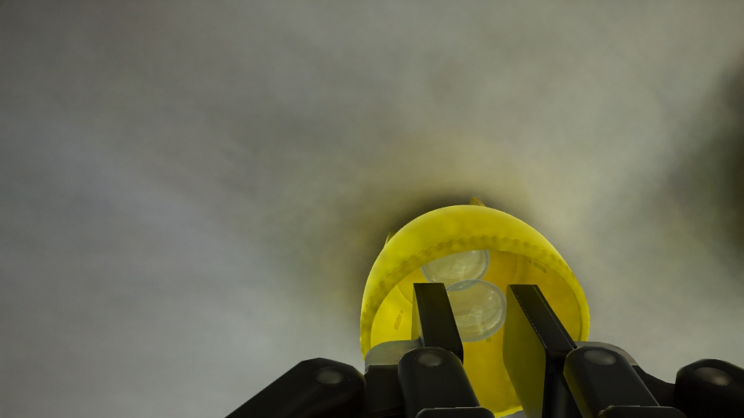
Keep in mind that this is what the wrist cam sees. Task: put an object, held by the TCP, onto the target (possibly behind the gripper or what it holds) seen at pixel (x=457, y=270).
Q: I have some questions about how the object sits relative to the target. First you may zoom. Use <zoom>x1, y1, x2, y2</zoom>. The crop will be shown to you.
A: <zoom>370, 180, 560, 370</zoom>
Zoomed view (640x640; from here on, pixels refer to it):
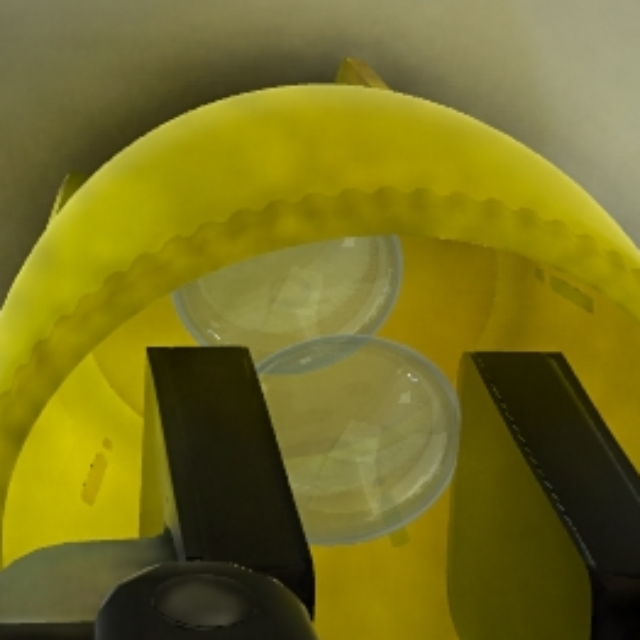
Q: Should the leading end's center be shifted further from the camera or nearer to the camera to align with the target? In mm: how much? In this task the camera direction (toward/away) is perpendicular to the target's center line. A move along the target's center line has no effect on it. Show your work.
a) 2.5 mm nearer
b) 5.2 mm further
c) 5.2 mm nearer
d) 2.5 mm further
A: Leading end at (332, 416), target at (295, 305)
Gap along the axis ≈ 18.7 mm
Pushed straight on, it lands at (294, 279)
Its miss has a component of 24.7 px nearer to the camera
Scale that way ≈ 9.92 px/mm
Offset = 24.7 / 9.92 = 2.5 mm
Answer: d
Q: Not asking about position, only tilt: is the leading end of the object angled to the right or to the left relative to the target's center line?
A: right
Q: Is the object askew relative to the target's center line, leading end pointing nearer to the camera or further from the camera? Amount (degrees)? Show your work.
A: If it were straight, the object would be seen about 38° from end-on
It's seen about 47° from end-on
Its tail end leans 47 - 38 = 9° further from the camera, so its leading end points nearer to the camera
Answer: 9 degrees nearer
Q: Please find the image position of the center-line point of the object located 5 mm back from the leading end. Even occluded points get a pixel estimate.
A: (341, 465)
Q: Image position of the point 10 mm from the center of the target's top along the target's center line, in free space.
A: (315, 375)
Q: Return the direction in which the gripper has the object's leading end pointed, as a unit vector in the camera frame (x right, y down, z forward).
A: [-0.02, -0.62, 0.79]
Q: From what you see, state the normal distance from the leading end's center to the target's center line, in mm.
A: 2.5
